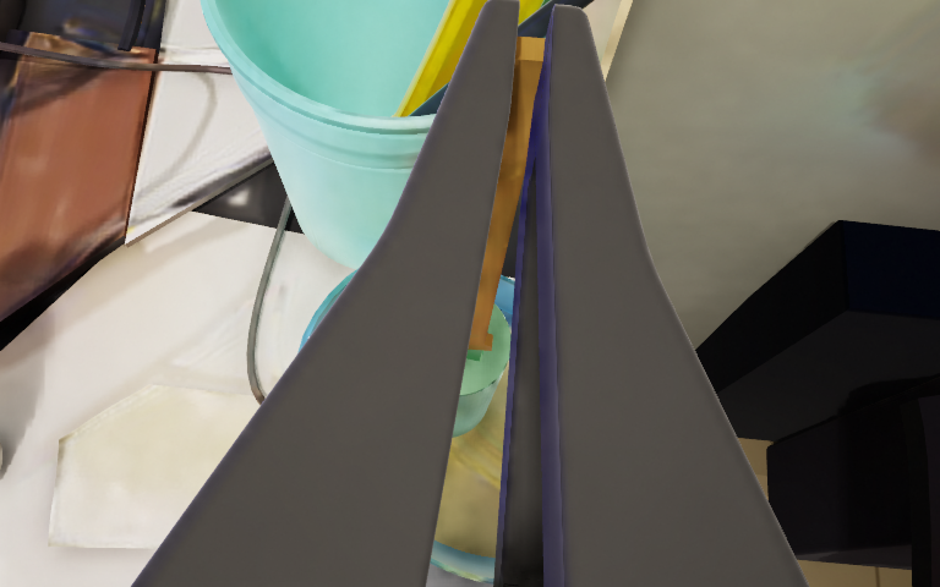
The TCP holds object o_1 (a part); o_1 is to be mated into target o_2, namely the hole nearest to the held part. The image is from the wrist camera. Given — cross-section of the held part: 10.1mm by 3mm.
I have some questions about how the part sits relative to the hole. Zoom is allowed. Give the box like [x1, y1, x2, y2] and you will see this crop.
[380, 230, 570, 420]
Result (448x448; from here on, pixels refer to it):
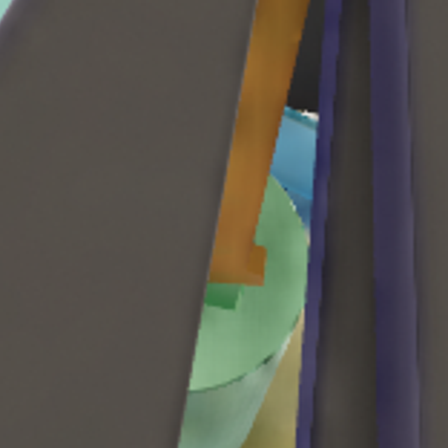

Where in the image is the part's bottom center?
[215, 268]

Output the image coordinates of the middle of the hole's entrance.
[177, 260]

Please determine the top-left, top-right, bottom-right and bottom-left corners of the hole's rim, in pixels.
[115, 208], [255, 240], [240, 312], [97, 279]

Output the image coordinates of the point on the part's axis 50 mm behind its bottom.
[247, 80]

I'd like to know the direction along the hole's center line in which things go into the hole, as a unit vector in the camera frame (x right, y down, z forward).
[-0.07, 0.33, 0.94]

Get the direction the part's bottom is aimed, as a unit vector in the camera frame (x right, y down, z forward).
[-0.05, 0.34, 0.94]

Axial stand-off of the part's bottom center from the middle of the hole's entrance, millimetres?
6 mm

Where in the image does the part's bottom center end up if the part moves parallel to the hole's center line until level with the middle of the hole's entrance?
[210, 285]

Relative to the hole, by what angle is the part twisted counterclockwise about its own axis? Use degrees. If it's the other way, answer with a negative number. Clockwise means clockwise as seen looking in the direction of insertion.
+9

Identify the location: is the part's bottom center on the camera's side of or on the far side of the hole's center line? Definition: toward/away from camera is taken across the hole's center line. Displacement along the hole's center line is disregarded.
camera's side

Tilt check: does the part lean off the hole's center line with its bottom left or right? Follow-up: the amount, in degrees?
right, 1°

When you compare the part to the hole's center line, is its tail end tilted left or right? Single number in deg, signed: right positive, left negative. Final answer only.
-1

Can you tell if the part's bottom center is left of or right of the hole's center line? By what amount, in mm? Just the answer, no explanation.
right, 4 mm

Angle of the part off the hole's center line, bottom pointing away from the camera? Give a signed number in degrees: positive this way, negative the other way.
0
